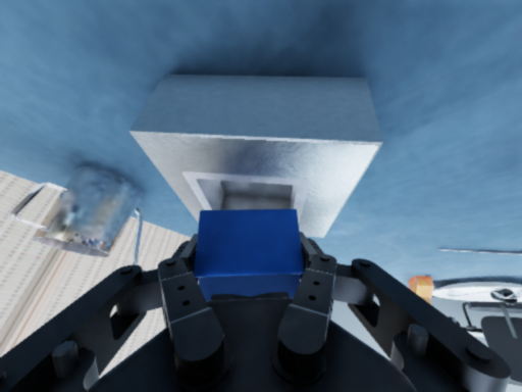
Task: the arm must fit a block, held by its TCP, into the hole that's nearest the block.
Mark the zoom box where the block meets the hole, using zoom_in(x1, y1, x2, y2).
zoom_in(150, 130, 330, 310)
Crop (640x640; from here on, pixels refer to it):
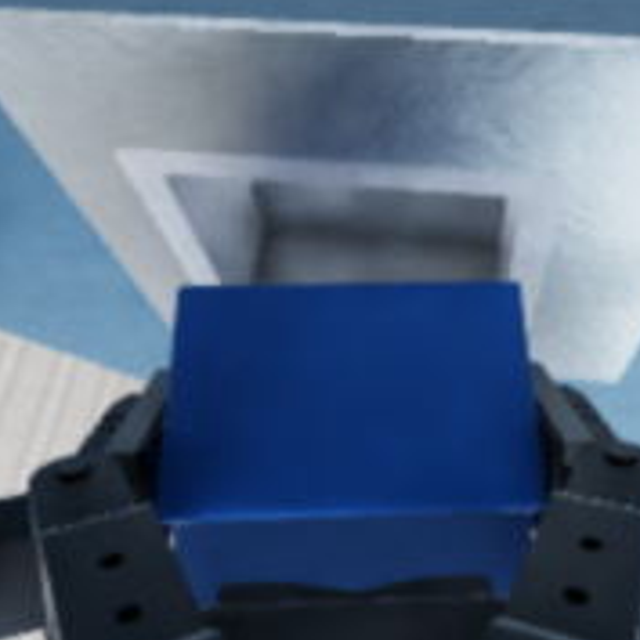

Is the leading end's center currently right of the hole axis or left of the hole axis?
right

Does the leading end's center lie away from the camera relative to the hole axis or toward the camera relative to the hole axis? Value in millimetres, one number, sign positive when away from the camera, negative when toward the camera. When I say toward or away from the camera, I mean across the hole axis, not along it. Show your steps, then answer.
Leading end at x=351, y=335, hole at x=354, y=271
Gap along the axis ≈ 9.0 mm
Pushed straight in, it lands at x=356, y=299
Its miss has a component of 26.7 px away from the camera
Scale that way ≈ 2.02 px/mm
Offset = 26.7 / 2.02 = 13.2 mm
Answer: 13.2

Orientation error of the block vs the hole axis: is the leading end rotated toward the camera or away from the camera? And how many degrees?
toward, 4 degrees

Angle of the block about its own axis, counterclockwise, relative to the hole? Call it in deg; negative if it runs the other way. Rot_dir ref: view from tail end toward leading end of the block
-6

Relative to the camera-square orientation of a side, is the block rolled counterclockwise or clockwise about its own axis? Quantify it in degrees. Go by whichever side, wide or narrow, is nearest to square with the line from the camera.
0 degrees

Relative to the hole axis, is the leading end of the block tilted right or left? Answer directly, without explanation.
left

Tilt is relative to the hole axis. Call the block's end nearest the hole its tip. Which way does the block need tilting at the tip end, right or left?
Right
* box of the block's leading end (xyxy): [174, 279, 522, 376]
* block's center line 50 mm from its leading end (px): x=354, y=587
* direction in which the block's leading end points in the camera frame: [-0.04, -0.90, 0.43]
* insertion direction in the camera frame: [0.11, -0.85, 0.51]
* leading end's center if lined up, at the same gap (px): x=348, y=310
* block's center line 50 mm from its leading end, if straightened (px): x=313, y=584
